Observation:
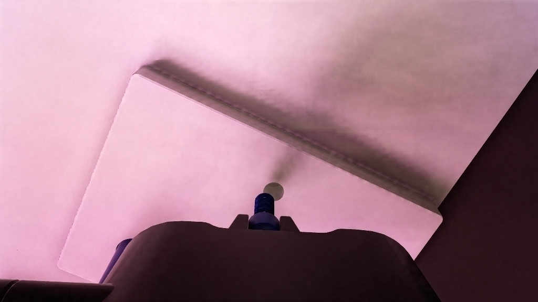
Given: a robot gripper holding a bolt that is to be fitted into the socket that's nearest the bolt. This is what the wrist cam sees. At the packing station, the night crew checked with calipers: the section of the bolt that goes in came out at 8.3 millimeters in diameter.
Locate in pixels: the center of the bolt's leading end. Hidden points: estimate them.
[264, 200]

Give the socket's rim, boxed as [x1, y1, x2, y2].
[263, 182, 283, 201]

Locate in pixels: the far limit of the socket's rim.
[273, 201]

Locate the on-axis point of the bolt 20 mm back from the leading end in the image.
[263, 225]

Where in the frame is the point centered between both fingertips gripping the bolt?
[260, 225]

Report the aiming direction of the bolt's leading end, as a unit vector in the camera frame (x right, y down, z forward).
[0.02, -0.38, 0.93]

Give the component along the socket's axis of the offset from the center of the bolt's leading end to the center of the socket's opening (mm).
8.5 mm

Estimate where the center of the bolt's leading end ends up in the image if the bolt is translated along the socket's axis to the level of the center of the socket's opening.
[264, 191]

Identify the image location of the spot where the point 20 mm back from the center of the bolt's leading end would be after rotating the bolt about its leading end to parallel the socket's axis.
[263, 225]

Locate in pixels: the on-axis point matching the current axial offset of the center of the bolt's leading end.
[273, 201]

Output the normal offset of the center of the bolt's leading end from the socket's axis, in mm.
3.9 mm
